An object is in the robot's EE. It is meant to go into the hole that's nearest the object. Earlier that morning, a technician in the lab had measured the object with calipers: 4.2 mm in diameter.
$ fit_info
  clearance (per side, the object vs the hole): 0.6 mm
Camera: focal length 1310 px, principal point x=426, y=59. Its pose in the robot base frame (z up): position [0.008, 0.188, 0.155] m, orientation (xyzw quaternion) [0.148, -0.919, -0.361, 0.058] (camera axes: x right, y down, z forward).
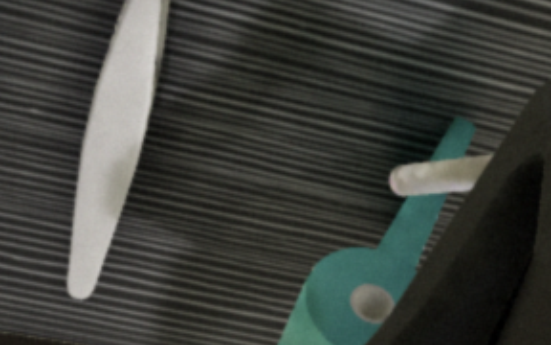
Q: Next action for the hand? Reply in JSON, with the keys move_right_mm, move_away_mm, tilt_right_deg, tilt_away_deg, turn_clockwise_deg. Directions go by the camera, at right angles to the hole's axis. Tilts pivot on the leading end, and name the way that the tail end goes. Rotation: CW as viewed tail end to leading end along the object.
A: {"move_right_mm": 3.8, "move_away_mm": -5.6, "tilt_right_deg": -22, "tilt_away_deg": 30, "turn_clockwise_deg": 0}
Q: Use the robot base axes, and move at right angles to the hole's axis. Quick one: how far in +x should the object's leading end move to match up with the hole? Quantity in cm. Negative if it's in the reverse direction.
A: -0.18
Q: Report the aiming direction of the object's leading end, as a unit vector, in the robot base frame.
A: [0.20, 0.80, -0.56]
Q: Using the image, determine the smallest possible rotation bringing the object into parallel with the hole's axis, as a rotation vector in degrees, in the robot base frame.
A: [35, 0, 12]
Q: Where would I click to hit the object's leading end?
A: x=401, y=180
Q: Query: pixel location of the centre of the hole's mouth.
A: x=372, y=303
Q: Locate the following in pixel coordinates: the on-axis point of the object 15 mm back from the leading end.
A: x=452, y=175
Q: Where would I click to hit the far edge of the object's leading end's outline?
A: x=410, y=169
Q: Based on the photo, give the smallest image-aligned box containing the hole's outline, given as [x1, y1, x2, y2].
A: [354, 287, 390, 319]
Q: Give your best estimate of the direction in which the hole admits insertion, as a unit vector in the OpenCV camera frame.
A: [-0.31, 0.69, 0.65]
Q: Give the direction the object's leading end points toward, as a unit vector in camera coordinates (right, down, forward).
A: [-0.44, 0.13, 0.89]
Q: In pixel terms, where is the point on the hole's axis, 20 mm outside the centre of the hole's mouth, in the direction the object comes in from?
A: x=415, y=217
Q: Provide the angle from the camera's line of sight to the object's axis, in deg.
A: 25
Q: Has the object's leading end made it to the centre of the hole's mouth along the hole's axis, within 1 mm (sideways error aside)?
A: No
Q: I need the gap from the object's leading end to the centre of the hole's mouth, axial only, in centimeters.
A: 1.93
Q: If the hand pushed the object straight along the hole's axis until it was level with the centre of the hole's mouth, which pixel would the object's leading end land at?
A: x=362, y=264
